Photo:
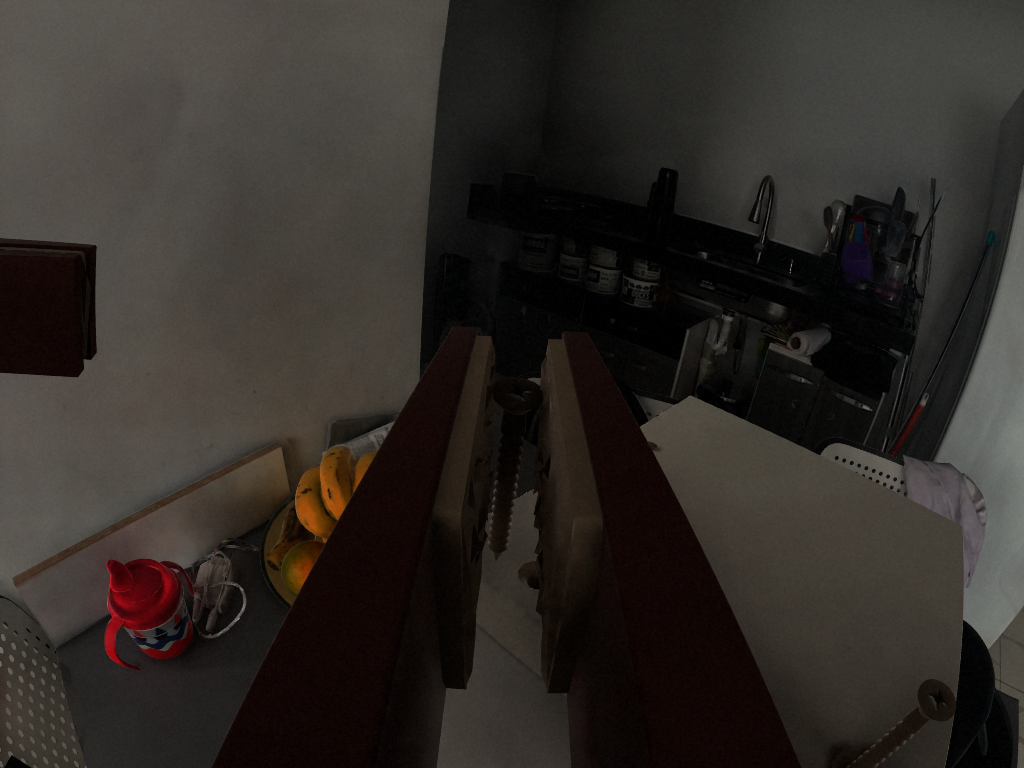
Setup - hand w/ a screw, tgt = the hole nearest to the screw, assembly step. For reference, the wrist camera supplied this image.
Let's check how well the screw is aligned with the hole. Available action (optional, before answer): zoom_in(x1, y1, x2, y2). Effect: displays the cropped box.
zoom_in(390, 440, 640, 690)
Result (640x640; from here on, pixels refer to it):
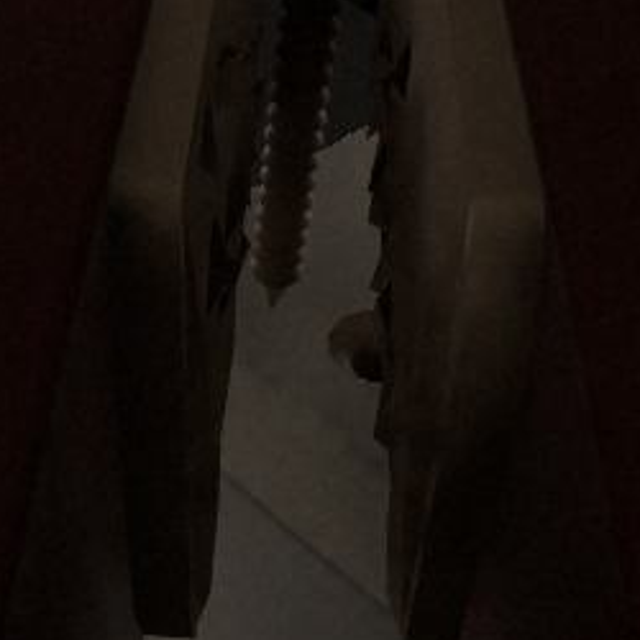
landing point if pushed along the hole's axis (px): (264, 357)
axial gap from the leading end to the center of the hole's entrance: 5.1 mm
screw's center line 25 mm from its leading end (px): (306, 43)
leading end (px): (270, 310)
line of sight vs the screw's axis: 38 degrees

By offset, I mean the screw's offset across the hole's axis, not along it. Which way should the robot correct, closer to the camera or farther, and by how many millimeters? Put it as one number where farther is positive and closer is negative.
+3.0 mm
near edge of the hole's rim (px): (375, 378)

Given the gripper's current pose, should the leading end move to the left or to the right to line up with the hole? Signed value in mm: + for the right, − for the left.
+8.1
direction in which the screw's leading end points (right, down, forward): [-0.10, 0.84, 0.53]

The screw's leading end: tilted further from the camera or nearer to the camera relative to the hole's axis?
further

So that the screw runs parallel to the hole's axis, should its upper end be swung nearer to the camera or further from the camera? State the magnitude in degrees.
further, 7 degrees
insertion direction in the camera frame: [-0.11, 0.90, 0.43]
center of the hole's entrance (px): (379, 346)
